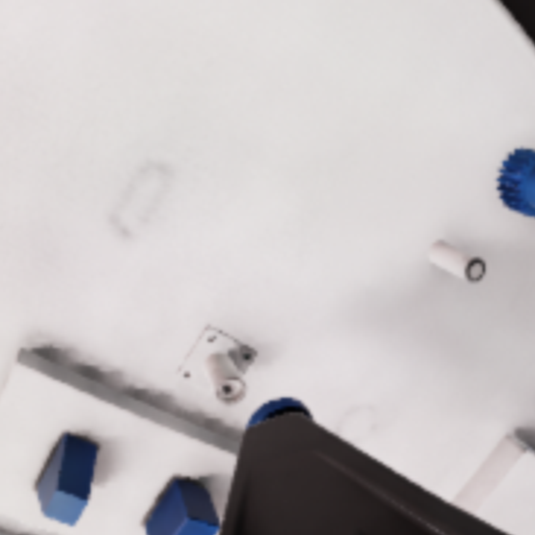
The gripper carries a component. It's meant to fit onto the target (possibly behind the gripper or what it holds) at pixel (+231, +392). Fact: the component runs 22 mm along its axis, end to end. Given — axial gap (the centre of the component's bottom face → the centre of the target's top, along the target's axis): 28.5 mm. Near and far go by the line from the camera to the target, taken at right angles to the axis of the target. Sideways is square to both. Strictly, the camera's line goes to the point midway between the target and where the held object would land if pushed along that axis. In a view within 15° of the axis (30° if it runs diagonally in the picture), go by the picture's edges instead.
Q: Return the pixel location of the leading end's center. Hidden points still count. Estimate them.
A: [277, 424]

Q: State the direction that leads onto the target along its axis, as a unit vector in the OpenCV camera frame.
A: [-0.35, -0.44, 0.83]

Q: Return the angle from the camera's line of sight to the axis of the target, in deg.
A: 34

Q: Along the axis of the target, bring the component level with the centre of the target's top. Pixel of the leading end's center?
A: [238, 362]

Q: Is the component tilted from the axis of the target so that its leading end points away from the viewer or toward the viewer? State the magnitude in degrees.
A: 4 degrees toward

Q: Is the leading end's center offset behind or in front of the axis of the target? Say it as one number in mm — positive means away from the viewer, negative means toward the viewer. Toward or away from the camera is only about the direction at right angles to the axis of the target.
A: -6.6
